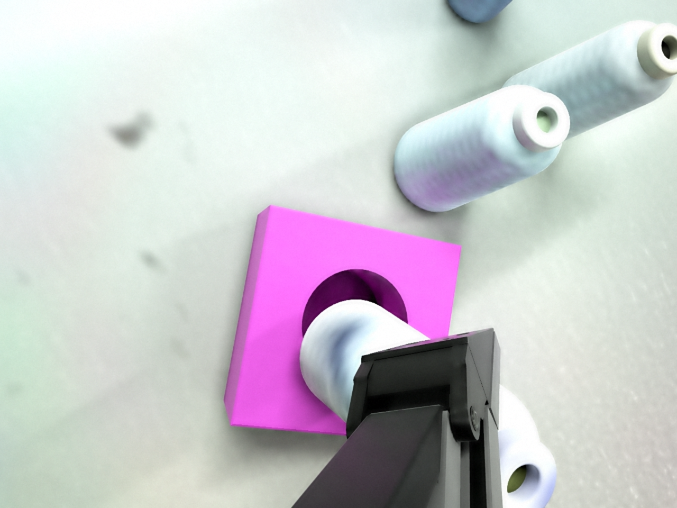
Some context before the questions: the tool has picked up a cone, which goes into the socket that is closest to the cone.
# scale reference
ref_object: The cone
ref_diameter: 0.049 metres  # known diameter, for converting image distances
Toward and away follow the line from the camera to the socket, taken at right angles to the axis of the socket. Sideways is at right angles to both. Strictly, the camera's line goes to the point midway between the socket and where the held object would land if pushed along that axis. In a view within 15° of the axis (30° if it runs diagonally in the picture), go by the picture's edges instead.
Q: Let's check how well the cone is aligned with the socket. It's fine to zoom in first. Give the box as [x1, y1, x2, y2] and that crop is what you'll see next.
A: [210, 118, 600, 508]
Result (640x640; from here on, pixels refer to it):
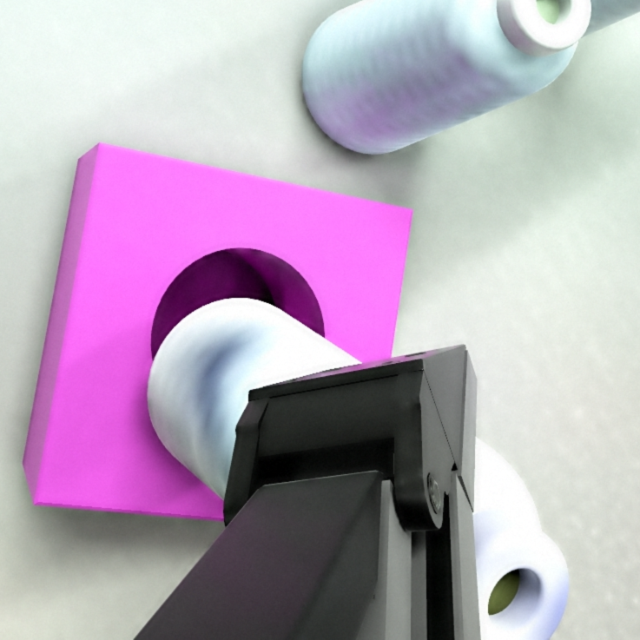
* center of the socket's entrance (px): (240, 339)
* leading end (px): (230, 383)
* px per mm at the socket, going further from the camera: 3.2
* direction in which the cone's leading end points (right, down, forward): [-0.34, -0.09, 0.94]
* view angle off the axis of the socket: 20°
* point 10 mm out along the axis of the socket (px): (252, 343)

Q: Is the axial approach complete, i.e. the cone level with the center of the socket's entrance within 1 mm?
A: no
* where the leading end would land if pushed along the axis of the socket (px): (219, 378)

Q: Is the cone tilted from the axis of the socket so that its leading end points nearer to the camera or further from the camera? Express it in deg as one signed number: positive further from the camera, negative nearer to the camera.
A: -6

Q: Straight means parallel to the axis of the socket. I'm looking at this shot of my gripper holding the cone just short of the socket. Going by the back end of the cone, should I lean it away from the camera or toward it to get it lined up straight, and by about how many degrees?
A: Toward the camera, 6°

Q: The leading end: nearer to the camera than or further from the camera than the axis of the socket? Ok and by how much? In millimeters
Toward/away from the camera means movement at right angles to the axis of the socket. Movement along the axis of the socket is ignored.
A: 1.6 mm nearer

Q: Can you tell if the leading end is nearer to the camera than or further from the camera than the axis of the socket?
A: nearer

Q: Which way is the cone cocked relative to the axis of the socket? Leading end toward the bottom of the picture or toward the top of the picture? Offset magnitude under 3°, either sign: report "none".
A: up
